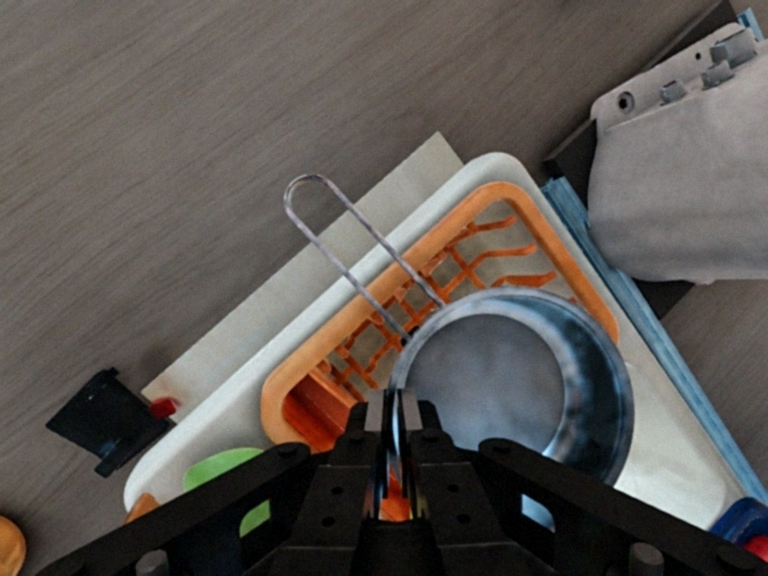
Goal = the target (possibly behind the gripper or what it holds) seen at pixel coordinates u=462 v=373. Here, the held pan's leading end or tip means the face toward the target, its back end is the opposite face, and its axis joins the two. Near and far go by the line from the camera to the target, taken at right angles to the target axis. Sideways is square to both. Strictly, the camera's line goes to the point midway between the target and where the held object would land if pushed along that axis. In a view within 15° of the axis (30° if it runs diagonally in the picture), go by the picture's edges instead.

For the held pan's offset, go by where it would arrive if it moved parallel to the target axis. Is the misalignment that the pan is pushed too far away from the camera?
Yes

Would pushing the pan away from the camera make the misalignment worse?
Yes

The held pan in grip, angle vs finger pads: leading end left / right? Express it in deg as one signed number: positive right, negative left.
-7

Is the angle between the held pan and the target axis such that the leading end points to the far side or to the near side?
far side

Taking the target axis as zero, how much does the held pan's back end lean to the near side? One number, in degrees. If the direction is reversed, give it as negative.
11

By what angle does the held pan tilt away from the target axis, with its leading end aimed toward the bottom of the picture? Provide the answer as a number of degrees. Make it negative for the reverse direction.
1

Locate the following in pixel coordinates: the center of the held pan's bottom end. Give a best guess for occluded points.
(485, 396)

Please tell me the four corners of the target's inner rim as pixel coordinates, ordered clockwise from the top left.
(267, 409), (507, 186), (620, 343), (420, 550)

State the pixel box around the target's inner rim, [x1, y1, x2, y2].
[267, 186, 620, 550]

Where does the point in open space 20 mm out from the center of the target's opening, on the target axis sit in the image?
(483, 388)

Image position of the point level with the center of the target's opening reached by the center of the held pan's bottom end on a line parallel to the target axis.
(475, 388)

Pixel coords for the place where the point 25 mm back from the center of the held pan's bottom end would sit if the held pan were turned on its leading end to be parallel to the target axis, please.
(516, 420)
